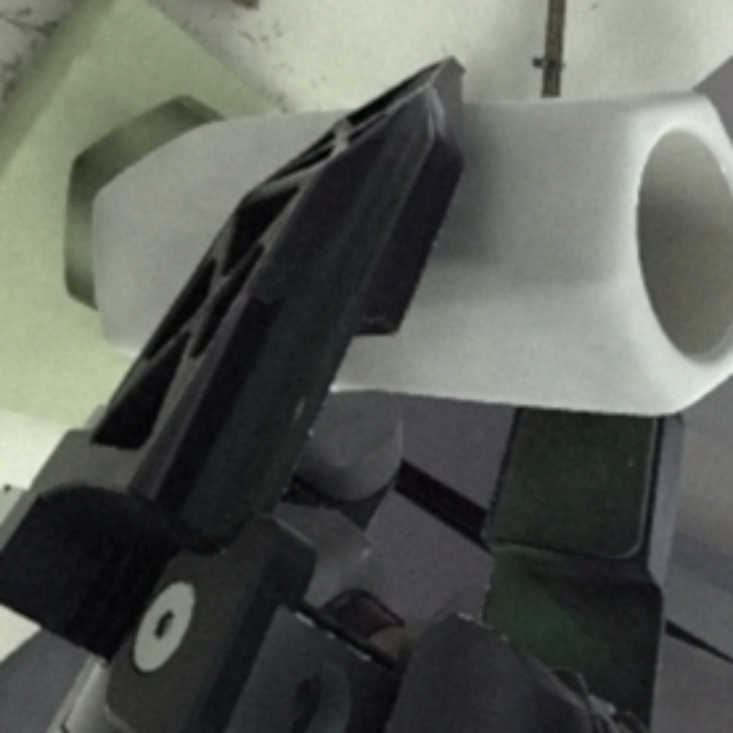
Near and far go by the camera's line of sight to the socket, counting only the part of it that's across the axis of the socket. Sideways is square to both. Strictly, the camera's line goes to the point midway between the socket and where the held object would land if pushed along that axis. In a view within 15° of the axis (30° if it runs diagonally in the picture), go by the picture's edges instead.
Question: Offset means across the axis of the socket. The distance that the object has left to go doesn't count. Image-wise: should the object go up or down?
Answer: Up

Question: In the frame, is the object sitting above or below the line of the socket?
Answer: Below

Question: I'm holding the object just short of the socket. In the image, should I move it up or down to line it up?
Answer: up

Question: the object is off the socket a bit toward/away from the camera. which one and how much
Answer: away, 2.8 mm

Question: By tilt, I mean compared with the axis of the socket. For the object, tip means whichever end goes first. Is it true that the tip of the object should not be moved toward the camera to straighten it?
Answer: No

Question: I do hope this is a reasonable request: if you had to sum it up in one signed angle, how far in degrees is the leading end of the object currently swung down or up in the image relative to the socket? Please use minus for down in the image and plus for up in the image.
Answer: -11.7°

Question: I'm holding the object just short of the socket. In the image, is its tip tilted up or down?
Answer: Down

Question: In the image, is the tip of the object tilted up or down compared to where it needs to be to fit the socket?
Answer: down
